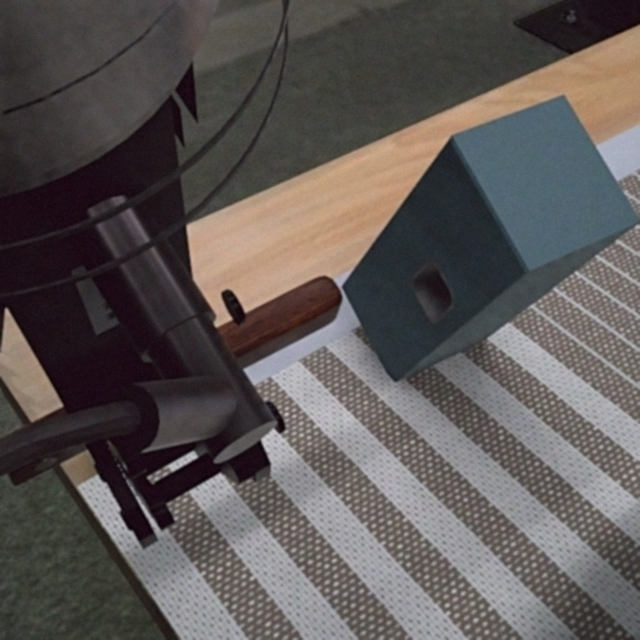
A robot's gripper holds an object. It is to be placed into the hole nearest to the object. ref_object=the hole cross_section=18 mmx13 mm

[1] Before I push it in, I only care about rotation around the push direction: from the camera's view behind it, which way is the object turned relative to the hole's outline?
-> Counterclockwise

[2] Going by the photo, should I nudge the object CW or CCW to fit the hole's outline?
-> Nudge it 9° CW.

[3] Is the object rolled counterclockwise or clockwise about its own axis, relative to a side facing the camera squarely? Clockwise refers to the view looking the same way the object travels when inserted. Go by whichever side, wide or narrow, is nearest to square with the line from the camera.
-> Counterclockwise

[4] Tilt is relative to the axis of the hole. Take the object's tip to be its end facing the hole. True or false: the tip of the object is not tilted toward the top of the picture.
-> False

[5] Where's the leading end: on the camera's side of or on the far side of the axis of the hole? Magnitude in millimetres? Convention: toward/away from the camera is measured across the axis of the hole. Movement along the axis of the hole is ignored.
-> 1 mm to the far side

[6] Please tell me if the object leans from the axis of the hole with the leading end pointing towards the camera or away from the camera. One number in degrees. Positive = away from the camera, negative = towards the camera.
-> 0
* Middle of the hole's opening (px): (431, 292)
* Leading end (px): (335, 294)
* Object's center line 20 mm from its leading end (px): (272, 327)
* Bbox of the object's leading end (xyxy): [324, 273, 347, 315]
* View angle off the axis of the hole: 62°
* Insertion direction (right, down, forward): [0.86, -0.36, 0.36]

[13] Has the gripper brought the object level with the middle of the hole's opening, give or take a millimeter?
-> No
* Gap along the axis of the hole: 27 mm
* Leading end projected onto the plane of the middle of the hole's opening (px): (417, 260)
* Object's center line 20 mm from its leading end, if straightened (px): (269, 322)
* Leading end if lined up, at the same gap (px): (350, 327)
